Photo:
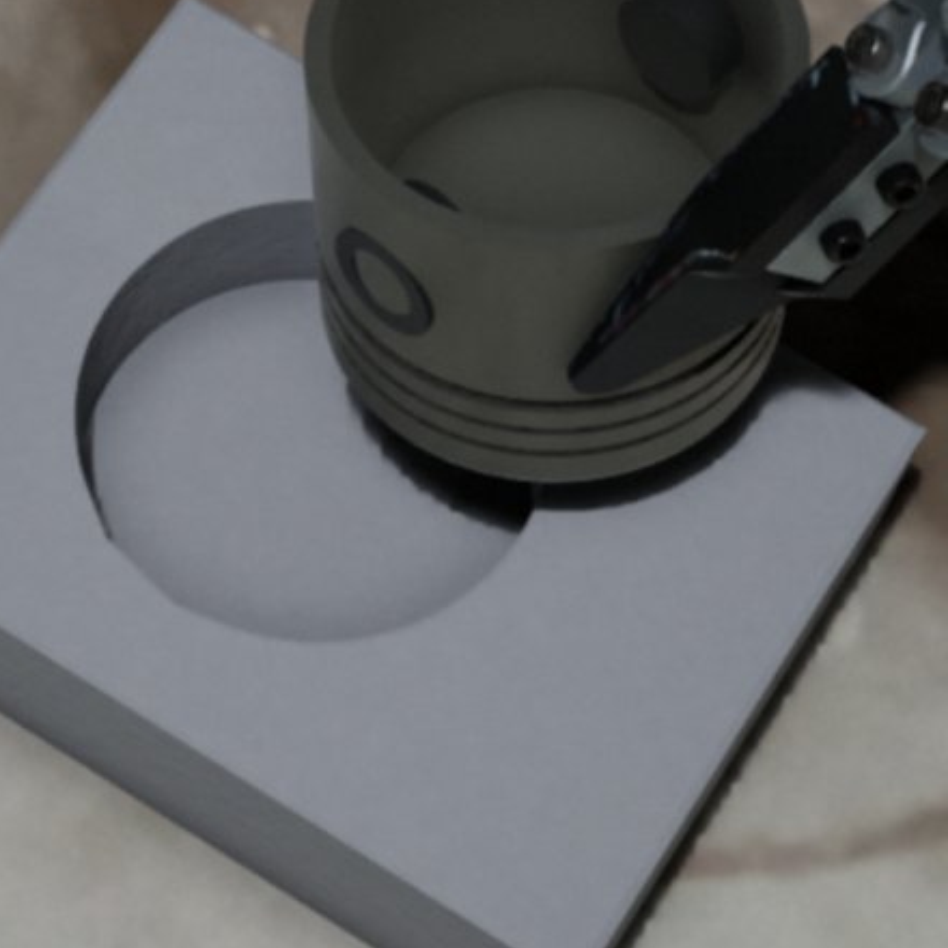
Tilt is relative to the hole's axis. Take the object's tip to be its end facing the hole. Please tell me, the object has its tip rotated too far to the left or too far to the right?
Too far to the right.

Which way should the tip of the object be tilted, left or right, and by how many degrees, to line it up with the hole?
Left, 7 degrees

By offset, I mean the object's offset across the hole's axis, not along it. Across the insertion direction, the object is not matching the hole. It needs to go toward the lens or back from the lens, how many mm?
Toward the lens, 16.2 mm.

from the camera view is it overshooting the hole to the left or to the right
to the right

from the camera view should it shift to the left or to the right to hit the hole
to the left

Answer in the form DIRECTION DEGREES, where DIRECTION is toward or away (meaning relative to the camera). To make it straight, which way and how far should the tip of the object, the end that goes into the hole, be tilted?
away 11

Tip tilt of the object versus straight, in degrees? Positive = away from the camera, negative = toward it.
-11°
